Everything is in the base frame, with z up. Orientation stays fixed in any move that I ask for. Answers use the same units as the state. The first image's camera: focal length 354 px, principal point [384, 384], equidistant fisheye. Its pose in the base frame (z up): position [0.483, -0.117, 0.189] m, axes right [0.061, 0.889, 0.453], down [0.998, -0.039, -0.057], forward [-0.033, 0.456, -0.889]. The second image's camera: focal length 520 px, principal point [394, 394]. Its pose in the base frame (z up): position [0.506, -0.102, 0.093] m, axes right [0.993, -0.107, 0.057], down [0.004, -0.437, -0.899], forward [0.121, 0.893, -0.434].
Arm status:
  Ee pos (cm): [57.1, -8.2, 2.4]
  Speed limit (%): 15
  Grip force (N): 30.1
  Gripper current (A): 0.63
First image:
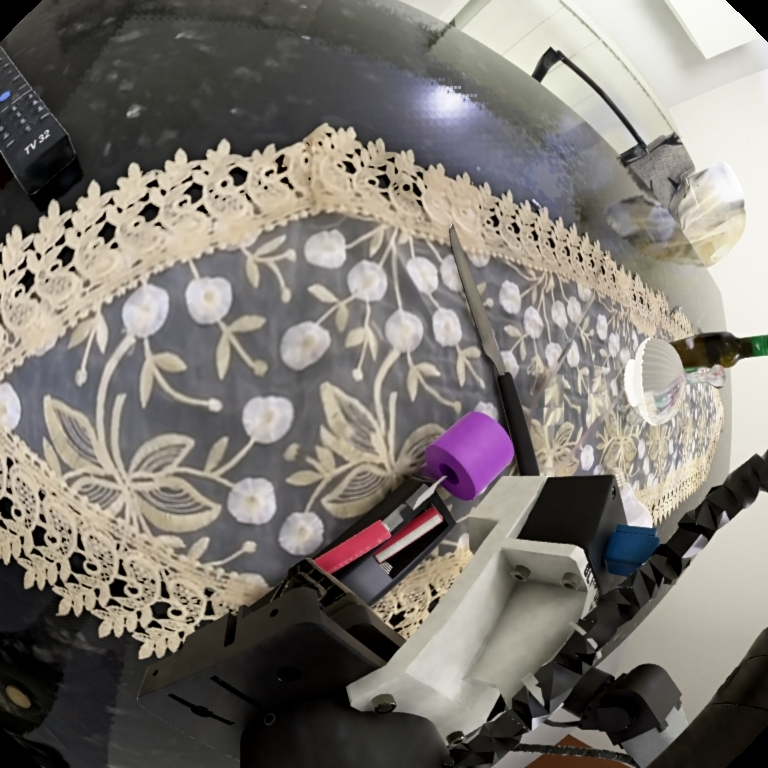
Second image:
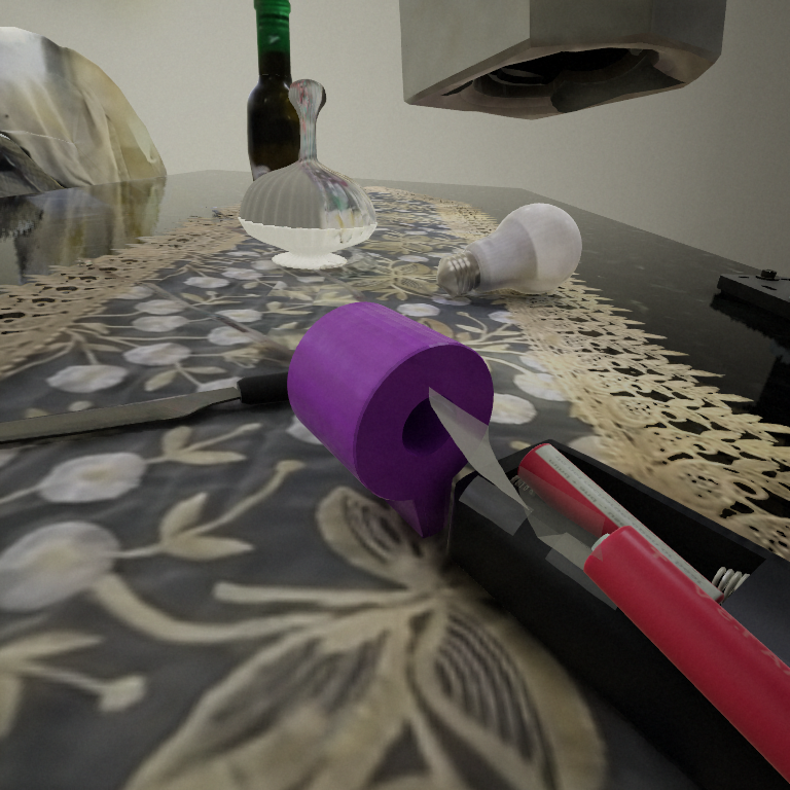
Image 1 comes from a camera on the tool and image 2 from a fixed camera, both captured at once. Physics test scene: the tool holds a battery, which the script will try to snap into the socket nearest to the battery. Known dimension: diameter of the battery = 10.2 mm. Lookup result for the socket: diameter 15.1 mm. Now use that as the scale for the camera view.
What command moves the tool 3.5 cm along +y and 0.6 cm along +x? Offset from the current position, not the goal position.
[0.6, 3.5, 0.0]
